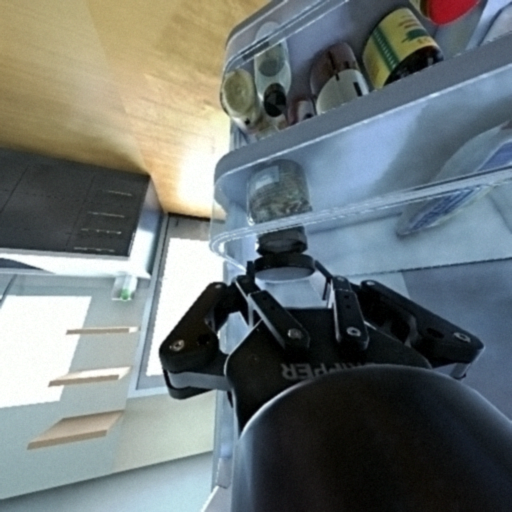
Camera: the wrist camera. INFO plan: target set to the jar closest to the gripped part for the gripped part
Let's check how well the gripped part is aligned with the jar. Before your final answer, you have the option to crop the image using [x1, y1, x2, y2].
[210, 180, 310, 280]
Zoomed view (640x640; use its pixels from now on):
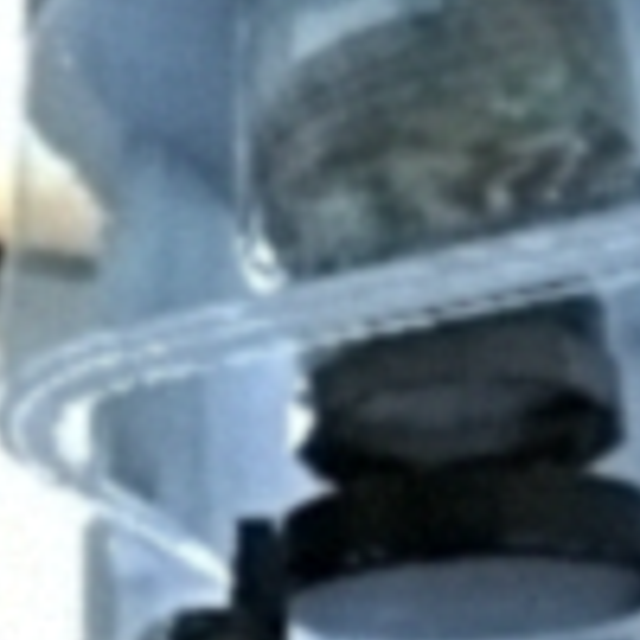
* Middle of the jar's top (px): [458, 449]
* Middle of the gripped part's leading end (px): [462, 531]
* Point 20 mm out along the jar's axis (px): [466, 571]
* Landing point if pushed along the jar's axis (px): [457, 444]
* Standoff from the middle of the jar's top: 14.4 mm
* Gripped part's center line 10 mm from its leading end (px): [467, 596]
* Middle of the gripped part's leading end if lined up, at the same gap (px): [464, 535]
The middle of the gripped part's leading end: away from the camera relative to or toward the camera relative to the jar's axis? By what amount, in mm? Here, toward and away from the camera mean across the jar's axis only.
Unclear from this view: somewhere between 6.0 mm toward and 6.0 mm away. I'd look again from closer, or from another side.
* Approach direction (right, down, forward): [-0.01, -0.94, 0.34]
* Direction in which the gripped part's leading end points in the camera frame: [-0.02, -0.94, 0.34]
